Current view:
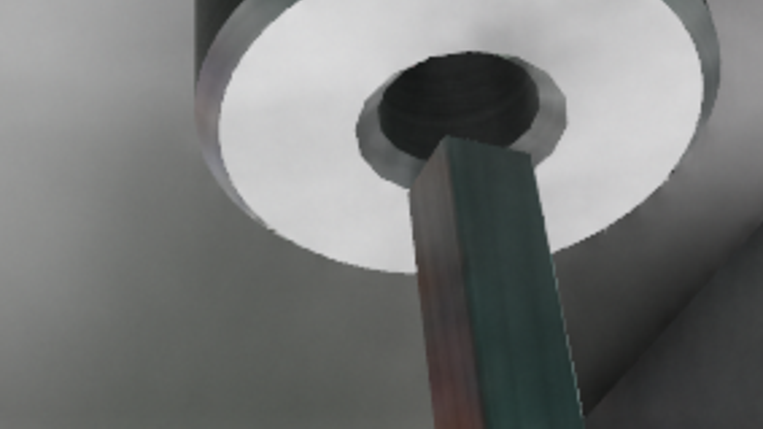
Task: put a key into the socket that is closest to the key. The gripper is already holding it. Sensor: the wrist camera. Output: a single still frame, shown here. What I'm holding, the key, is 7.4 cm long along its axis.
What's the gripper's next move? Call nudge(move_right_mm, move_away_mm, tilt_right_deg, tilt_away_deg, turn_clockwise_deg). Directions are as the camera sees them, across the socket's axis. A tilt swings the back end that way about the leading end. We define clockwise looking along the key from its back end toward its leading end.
nudge(0.0, 0.2, 0, -1, 0)
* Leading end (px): [468, 170]
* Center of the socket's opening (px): [461, 126]
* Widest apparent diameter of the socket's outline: 198 px
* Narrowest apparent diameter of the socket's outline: 131 px
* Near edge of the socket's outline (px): [450, 57]
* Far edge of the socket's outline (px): [472, 189]
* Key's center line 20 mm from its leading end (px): [502, 387]
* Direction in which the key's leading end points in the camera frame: [-0.07, -0.71, 0.70]
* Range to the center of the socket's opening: 12.6 cm
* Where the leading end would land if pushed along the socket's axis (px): [461, 124]
